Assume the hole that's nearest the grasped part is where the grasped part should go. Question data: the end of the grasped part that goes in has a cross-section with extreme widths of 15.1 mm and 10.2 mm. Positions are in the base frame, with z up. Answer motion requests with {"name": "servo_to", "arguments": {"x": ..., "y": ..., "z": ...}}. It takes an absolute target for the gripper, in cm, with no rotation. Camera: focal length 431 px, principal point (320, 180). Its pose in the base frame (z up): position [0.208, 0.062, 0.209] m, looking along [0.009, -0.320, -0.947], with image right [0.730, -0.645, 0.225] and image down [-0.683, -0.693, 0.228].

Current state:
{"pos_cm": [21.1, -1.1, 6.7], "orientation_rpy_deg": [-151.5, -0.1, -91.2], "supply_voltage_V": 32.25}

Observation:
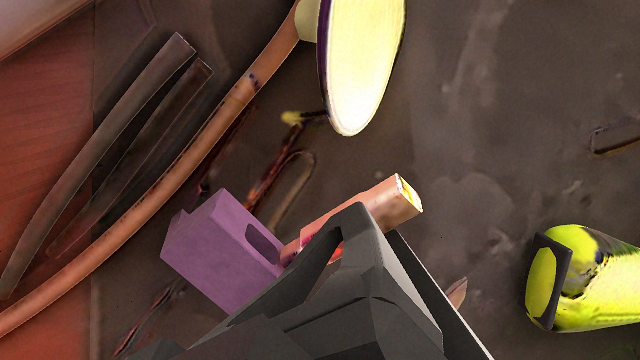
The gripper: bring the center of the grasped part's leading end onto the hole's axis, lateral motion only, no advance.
{"name": "servo_to", "arguments": {"x": 21.1, "y": 0.3, "z": 6.7}}
